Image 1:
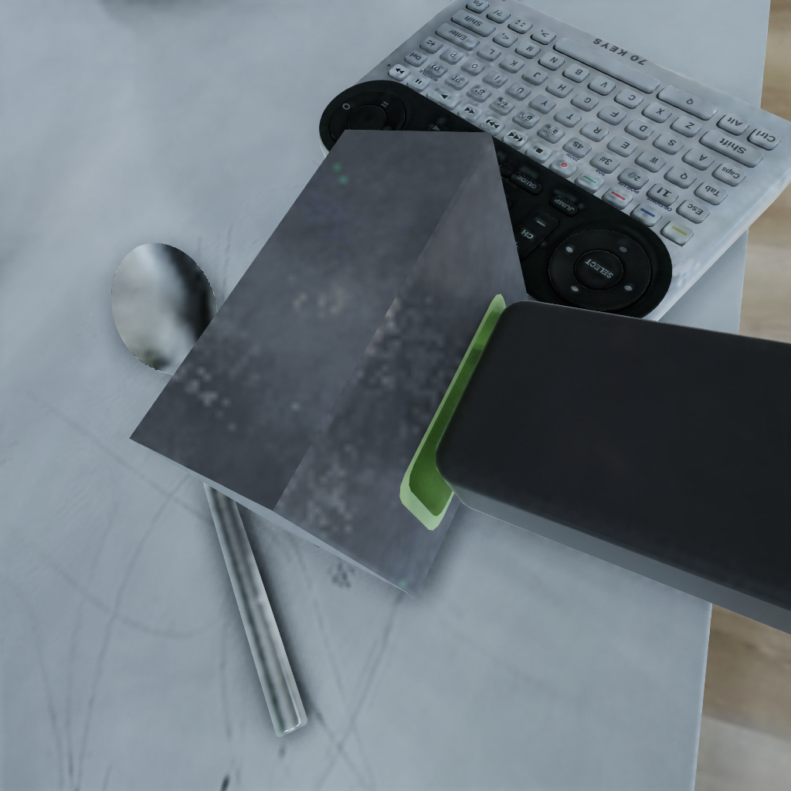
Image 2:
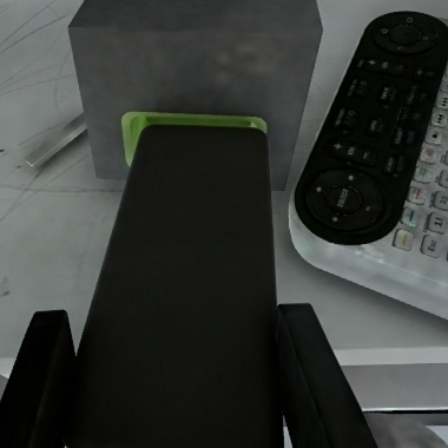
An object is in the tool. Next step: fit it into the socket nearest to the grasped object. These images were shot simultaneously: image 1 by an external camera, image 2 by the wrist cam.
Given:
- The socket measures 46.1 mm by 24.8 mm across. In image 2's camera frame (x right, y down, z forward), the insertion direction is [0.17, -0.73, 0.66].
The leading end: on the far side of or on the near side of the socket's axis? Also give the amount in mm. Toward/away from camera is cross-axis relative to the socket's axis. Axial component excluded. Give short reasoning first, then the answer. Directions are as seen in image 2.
Image 2: leading end at [203, 147], socket at [191, 145]
Image 1: leading end at [477, 398], socket at [466, 413]
Let g be the gap along the axis, d the offset away from image 2's camera, and s the offset to the right in image 2
s ≈ 4.4 mm
In image 2 it looks 0.3 mm out along the axis: 0.63 g + 0.78 d - 0.02 s = 0.3
In image 1 it looks 1.5 mm out along the axis: 0.93 g + 0.34 d + 0.17 s = 1.5
Solving: g = 0.9 mm, d = -0.2 mm
So: near side, 0.2 mm

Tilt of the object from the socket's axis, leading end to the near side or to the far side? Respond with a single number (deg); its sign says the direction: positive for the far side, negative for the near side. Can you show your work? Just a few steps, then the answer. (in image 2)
If it were straight, the object would be seen about 39° from end-on
It's seen about 38° from end-on
Its tail end leans 39 - 38 = 1° to the near side, so its leading end points to the far side
So: 1

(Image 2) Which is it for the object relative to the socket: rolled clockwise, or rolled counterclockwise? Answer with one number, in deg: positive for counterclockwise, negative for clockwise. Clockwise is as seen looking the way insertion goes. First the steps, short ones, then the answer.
Across its leading end, its midline runs from [149, 145] to [259, 150]
Matched to the socket, that would run from [149, 145] to [259, 150]
So it's rolled about 0°
So: 0
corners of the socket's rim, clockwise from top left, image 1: [495, 300], [513, 360], [438, 521], [404, 483]
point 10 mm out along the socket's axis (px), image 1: [507, 426]
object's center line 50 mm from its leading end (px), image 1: [723, 466]
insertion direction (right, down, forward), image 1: [-0.83, -0.26, 0.50]
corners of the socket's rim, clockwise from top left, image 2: [128, 115], [258, 121], [250, 174], [134, 166]
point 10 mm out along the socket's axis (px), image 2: [189, 163]
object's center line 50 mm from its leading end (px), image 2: [191, 251]
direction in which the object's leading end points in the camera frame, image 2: [0.17, -0.72, 0.68]
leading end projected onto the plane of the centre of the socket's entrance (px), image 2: [203, 146]
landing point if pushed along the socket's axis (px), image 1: [474, 397]
